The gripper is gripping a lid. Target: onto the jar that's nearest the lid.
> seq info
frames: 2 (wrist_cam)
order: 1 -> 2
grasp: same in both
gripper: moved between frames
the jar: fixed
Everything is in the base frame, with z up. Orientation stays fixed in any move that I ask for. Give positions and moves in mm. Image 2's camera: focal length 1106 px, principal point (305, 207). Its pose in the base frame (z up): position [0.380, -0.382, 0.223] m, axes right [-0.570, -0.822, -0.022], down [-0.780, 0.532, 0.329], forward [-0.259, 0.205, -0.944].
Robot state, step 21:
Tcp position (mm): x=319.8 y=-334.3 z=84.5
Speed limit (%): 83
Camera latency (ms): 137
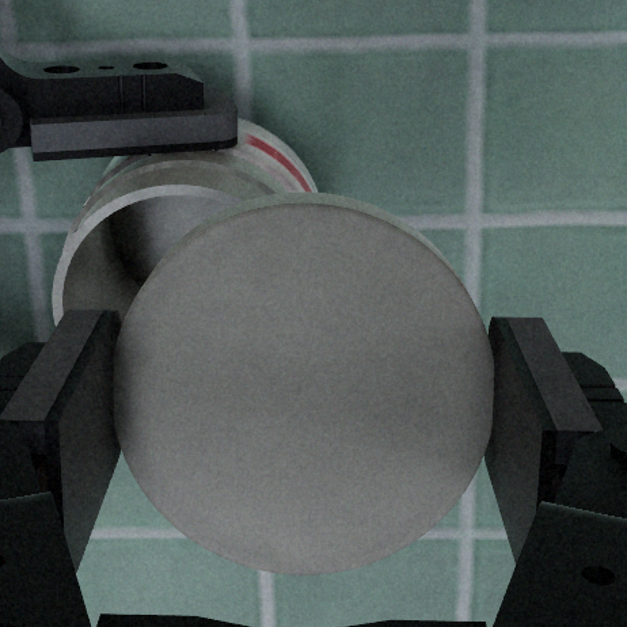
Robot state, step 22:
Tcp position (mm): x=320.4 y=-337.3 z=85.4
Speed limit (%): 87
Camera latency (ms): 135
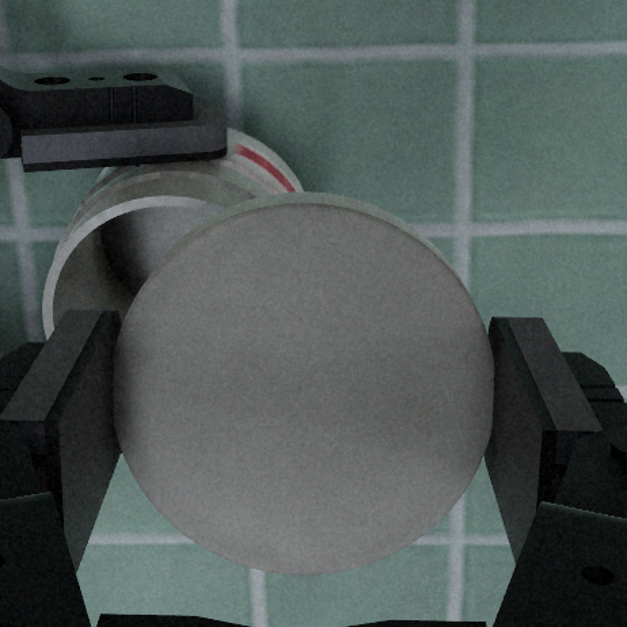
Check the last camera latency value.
135 ms

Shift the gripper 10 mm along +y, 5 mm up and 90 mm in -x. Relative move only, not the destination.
x=-90.0 y=10.0 z=5.0

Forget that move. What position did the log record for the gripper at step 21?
x=319.8 y=-334.3 z=84.5
